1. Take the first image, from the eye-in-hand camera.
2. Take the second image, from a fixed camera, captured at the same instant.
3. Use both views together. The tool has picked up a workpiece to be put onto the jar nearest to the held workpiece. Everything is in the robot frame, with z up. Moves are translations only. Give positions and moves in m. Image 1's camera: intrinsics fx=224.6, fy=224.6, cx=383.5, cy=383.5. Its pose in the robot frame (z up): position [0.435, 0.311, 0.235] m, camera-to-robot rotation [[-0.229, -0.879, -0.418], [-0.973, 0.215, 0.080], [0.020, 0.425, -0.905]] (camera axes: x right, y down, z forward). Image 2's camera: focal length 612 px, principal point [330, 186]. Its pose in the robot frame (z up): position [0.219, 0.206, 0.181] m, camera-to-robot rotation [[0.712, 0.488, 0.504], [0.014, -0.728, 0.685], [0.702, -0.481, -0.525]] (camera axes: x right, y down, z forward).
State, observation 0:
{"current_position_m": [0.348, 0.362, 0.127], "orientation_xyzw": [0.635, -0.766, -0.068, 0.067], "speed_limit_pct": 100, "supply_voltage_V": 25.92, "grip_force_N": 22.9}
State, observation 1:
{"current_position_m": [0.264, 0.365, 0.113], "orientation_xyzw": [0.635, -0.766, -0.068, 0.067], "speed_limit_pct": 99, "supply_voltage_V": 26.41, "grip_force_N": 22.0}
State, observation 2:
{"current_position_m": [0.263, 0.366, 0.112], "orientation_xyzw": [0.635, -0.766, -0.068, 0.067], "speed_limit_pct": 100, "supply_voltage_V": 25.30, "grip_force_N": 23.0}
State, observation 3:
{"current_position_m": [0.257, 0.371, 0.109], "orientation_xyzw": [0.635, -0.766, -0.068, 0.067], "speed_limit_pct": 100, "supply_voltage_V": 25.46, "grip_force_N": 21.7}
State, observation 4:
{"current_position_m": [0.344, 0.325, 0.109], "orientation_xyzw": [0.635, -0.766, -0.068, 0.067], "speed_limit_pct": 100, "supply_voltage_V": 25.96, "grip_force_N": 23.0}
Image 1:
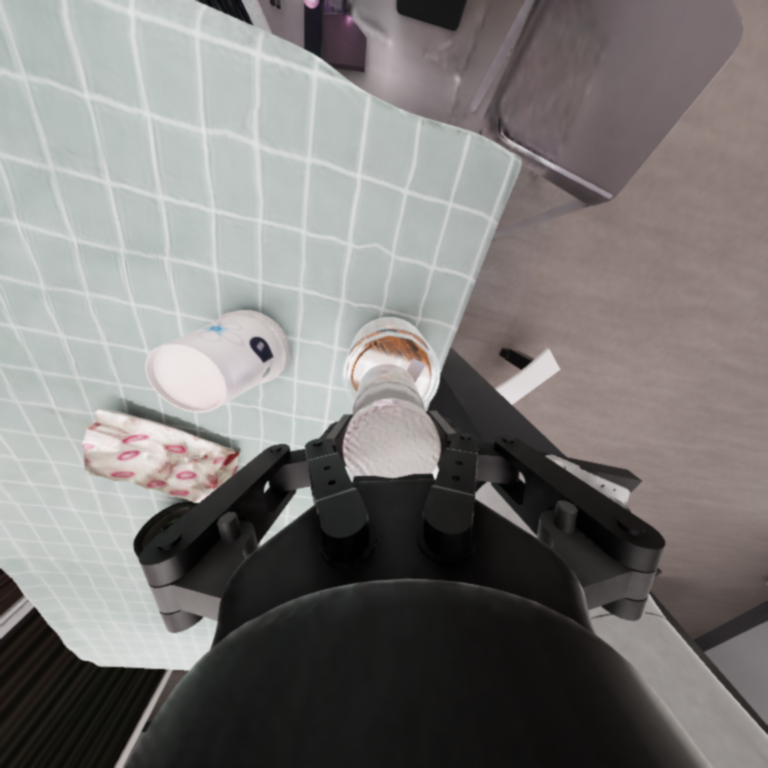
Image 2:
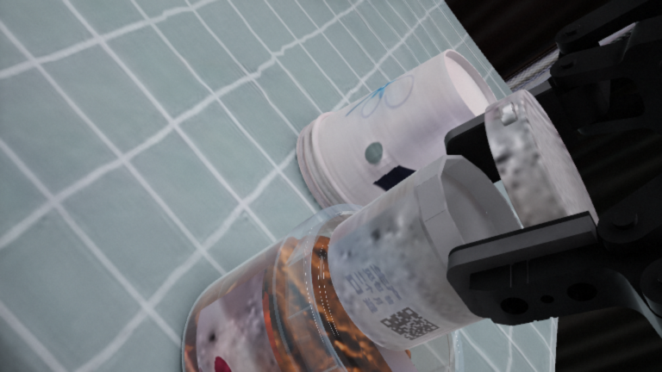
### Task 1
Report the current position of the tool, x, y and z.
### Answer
[0.344, 0.325, 0.109]
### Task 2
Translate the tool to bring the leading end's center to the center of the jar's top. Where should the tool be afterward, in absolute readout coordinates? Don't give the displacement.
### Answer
[0.347, 0.325, 0.093]
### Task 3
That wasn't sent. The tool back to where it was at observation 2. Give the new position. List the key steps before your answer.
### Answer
Now at [0.344, 0.325, 0.109]
Move by [-0.081, 0.041, 0.003]
x: 0.344 - 0.081 = 0.263
y: 0.325 + 0.041 = 0.366
z: 0.109 + 0.003 = 0.112
Answer: [0.263, 0.366, 0.112]
